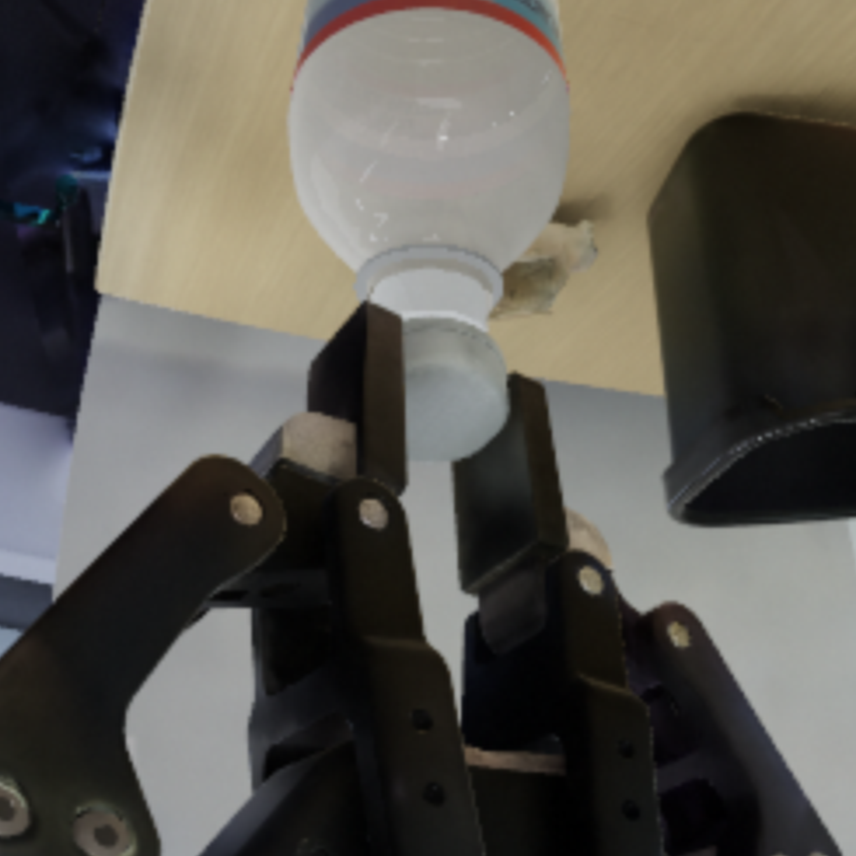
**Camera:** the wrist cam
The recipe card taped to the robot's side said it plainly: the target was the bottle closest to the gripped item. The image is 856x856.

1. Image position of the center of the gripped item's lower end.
(429, 372)
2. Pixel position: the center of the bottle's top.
(429, 339)
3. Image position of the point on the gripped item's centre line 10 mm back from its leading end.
(432, 412)
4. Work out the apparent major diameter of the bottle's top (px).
117 px
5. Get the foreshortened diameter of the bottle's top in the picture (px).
55 px
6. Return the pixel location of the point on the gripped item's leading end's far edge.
(431, 422)
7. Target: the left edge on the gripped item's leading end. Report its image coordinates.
(353, 374)
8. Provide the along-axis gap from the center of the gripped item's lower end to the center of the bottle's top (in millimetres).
7.0 mm
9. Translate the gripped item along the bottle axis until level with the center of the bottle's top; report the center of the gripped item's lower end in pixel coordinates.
(429, 338)
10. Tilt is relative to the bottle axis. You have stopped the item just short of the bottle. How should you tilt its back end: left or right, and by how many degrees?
Left, 2°
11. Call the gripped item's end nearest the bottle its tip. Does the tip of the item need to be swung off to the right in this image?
Yes.
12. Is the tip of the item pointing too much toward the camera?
No
